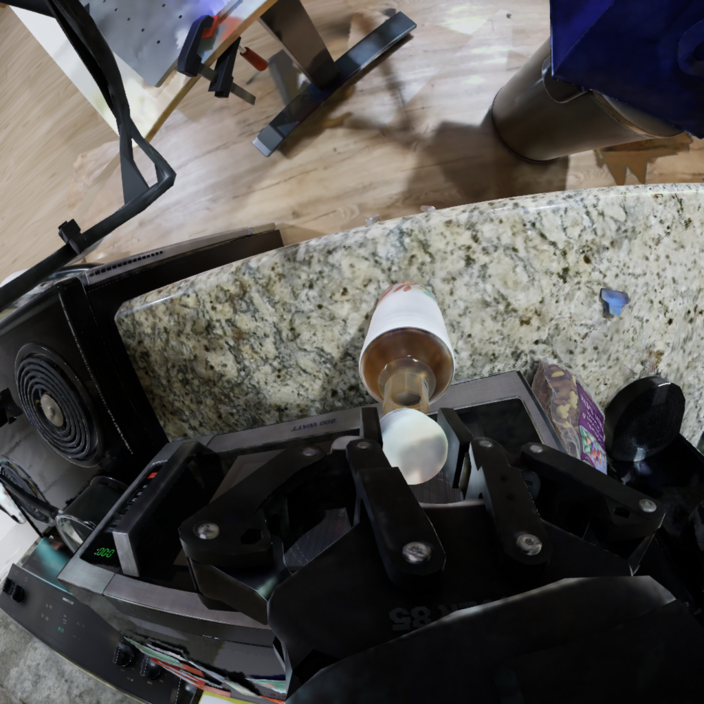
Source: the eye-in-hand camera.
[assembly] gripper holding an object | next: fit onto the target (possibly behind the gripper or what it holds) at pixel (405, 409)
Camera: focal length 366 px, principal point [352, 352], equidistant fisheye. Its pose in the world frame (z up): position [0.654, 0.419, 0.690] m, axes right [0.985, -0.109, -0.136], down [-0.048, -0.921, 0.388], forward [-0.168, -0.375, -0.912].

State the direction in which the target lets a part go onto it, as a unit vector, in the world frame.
[0.00, 0.00, -1.00]

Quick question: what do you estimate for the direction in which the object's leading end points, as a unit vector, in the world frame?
[-0.18, -0.35, -0.92]

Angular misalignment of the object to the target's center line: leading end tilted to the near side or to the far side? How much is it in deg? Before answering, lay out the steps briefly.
Leading end at [404, 439]
20 mm back along its center line: [411, 451]
If it were straight, that would be at [403, 467]
The difference has a component of 13.1 px to the near side
At about 1.8 px/mm, that's 13.1 / 1.8 = 7.3 mm
Its tail end leans asin(7.3 / 20) = 21° that way, so its leading end points to the far side
So: Far side, 21°

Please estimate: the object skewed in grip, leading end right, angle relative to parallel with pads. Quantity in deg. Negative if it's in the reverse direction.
0

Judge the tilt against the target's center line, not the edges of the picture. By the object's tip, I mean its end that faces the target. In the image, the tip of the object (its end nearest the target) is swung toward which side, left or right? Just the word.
left

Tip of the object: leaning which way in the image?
Left
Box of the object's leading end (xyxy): [372, 408, 435, 469]
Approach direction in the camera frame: [0.14, -0.39, 0.91]
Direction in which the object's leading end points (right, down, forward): [-0.01, -0.02, 1.00]
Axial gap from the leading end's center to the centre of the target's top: 27.9 mm
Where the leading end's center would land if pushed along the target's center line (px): [405, 408]
